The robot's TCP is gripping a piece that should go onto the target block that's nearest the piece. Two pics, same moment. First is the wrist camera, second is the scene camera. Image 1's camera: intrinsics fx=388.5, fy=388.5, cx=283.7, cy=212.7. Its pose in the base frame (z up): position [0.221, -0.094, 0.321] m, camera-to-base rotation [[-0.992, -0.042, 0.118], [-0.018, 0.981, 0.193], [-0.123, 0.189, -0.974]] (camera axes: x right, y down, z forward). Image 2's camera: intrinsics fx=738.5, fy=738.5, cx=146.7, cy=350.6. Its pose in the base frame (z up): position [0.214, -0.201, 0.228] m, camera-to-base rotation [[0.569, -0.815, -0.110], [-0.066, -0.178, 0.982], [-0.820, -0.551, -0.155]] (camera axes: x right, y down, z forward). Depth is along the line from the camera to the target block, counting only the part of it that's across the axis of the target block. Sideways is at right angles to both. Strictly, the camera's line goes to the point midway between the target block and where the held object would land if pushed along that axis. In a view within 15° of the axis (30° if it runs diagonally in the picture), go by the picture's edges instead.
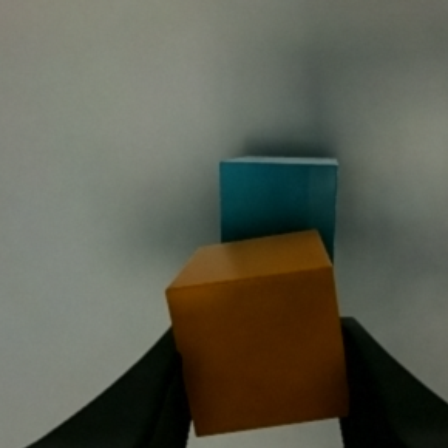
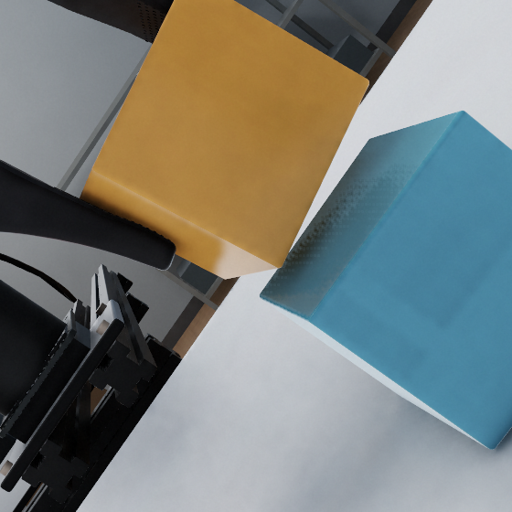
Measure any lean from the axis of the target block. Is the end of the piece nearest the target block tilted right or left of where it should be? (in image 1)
left

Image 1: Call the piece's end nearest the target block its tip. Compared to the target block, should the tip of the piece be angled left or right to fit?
Right.

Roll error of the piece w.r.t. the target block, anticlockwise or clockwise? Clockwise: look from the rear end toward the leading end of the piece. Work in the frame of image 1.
Anticlockwise

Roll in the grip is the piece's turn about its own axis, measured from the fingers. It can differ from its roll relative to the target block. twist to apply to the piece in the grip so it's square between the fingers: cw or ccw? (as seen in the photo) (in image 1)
cw

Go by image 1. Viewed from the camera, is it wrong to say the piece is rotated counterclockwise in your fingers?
No

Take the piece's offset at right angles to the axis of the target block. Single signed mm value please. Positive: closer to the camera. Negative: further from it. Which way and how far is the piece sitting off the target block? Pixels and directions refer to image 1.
-22.7

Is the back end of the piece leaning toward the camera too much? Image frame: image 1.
Yes

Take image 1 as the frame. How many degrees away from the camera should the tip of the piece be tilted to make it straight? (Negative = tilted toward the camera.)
-4°
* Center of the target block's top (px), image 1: (276, 221)
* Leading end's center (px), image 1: (266, 293)
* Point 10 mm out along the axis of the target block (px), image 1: (272, 228)
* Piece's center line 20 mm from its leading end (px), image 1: (264, 319)
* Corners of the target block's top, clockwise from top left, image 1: (218, 160), (338, 164), (333, 280), (219, 273)
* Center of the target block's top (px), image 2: (342, 216)
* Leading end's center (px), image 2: (290, 192)
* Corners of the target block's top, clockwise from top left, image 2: (369, 134), (464, 106), (307, 322), (254, 295)
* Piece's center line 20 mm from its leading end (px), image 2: (209, 147)
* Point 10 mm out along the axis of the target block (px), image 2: (299, 184)
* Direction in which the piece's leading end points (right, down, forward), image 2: [0.89, 0.44, 0.16]
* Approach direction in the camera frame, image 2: [0.82, 0.55, 0.16]
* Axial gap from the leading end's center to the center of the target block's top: 5.9 mm
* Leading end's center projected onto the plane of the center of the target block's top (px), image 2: (312, 208)
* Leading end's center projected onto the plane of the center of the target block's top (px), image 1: (269, 287)
